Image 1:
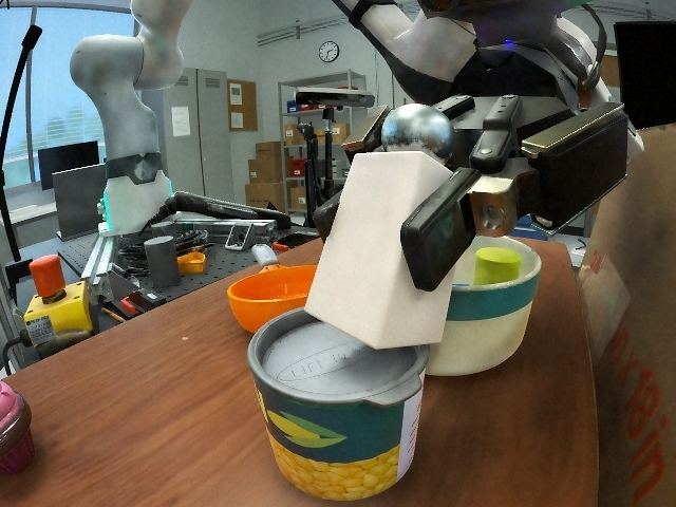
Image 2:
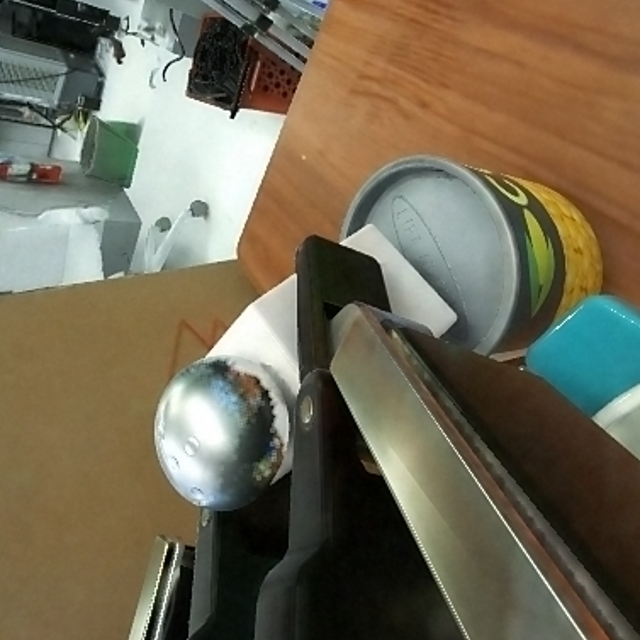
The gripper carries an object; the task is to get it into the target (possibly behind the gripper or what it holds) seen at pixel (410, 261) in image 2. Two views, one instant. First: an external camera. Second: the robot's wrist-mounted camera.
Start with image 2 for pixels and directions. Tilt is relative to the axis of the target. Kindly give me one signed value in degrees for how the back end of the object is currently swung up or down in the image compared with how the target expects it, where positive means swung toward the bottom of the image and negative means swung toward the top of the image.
+18°

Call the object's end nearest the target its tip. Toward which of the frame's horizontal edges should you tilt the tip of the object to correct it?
Toward the bottom edge

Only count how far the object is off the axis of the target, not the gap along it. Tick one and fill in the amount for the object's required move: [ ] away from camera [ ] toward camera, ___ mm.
Toward camera, 7.4 mm

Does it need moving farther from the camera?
No.

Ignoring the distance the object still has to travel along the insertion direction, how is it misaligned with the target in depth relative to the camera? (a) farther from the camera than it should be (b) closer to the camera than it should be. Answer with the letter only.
a

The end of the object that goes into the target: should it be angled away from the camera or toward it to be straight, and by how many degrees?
Toward the camera, 14°

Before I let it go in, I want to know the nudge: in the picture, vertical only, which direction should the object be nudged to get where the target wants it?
Up

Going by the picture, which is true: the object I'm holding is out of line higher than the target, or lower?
lower

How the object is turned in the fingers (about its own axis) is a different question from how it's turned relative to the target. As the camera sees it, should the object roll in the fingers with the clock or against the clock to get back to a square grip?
against the clock

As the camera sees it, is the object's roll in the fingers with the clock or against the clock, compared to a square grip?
with the clock
